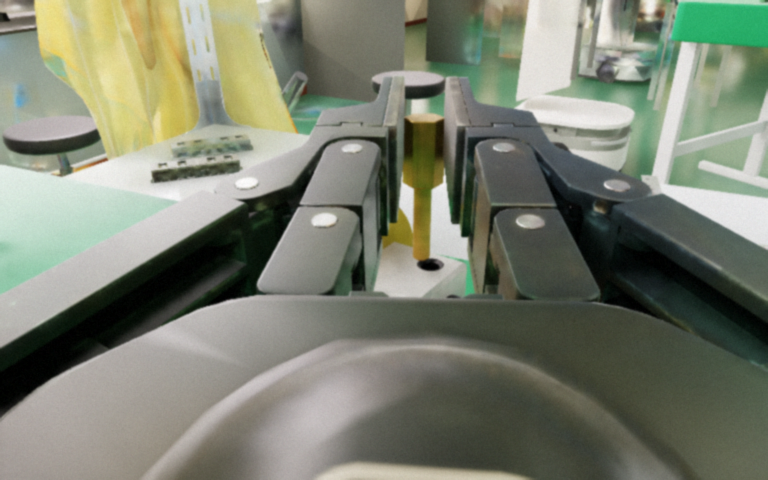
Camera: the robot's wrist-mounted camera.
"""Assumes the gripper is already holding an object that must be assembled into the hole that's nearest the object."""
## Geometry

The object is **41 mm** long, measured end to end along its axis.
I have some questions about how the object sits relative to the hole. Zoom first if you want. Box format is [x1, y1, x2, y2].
[370, 130, 550, 310]
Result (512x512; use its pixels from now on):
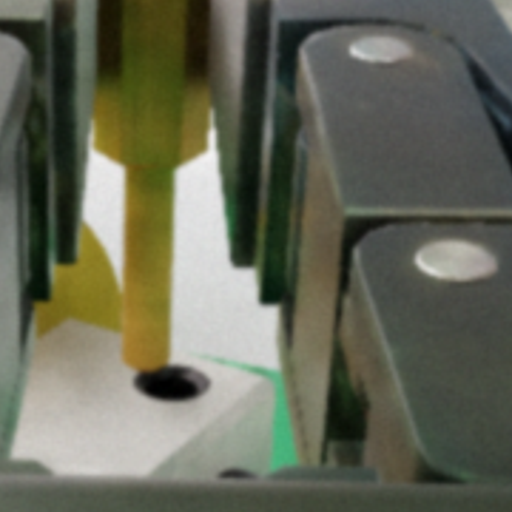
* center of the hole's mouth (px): (171, 382)
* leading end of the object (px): (145, 365)
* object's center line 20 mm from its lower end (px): (149, 180)
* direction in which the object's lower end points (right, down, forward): [0.01, 0.91, 0.41]
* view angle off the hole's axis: 61 degrees
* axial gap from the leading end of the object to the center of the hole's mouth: 3 mm
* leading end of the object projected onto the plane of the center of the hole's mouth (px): (145, 394)
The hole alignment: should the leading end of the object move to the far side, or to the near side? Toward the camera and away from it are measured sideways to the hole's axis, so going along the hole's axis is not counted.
far side
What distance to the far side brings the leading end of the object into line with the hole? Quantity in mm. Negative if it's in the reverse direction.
3
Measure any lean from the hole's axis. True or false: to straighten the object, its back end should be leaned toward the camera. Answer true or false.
true
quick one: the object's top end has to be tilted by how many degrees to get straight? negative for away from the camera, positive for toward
+2°
